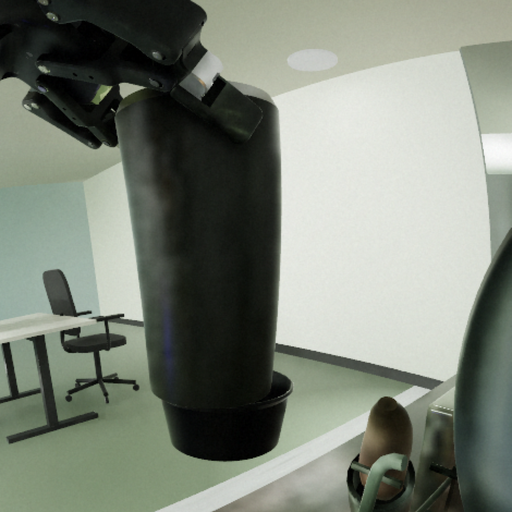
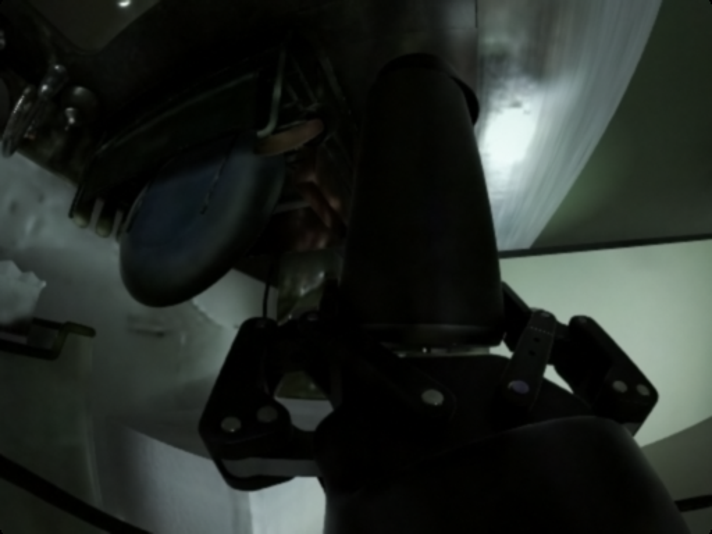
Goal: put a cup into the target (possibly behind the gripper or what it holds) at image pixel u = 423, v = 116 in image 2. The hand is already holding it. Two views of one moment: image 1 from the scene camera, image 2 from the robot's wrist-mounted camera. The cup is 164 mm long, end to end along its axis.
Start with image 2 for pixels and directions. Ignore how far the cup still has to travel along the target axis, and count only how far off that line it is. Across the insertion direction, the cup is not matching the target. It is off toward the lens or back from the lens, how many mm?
Toward the lens, 15.0 mm.

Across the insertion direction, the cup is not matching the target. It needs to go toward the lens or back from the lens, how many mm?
Back from the lens, 15.0 mm.

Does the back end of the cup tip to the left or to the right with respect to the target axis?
left

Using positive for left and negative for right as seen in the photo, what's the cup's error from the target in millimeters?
+4.1 mm

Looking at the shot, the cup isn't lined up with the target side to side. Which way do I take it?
Right
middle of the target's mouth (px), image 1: [224, 382]
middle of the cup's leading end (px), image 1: [210, 384]
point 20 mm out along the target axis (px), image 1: [223, 351]
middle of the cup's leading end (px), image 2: [415, 106]
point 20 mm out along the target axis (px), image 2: [426, 136]
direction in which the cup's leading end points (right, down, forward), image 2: [0.06, -0.96, 0.29]
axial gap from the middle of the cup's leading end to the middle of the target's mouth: 3.3 mm
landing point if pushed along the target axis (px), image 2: [414, 103]
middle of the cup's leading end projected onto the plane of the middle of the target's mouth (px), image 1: [210, 390]

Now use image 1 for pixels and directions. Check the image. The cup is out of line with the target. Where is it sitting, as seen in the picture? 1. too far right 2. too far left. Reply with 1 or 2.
2

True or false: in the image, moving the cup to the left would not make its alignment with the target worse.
False
